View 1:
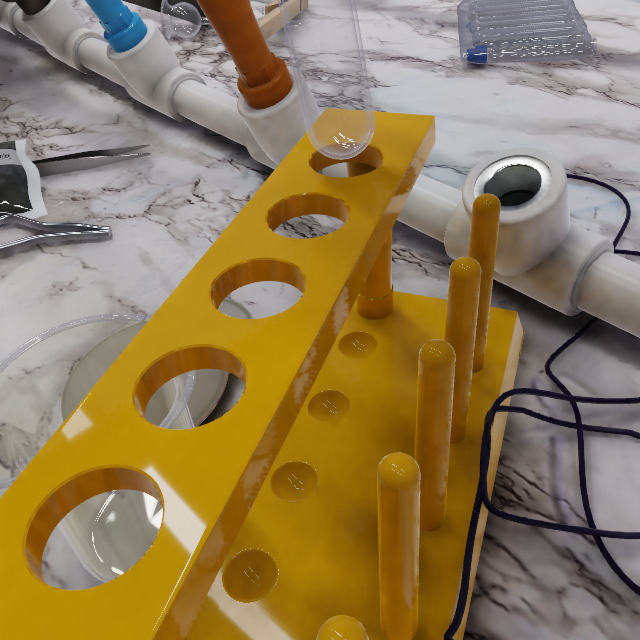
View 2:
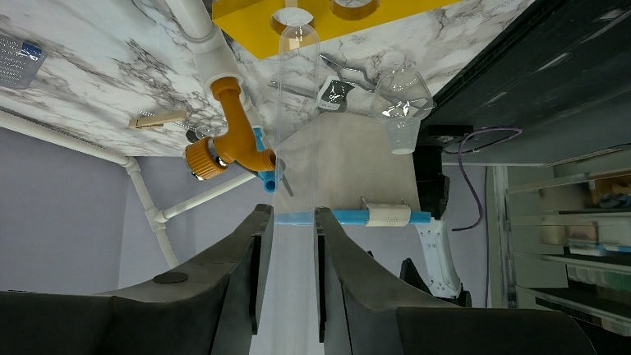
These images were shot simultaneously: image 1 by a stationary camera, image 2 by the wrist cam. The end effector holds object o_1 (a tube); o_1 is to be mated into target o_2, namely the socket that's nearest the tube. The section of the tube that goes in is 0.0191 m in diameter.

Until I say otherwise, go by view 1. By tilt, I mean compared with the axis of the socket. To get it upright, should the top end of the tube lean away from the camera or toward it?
toward
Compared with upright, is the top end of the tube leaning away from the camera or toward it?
away
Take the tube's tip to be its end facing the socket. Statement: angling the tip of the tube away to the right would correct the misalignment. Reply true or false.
false
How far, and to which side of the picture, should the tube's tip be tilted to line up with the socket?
7.5° to the left
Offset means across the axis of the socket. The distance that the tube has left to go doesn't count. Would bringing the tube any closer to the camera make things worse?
Yes
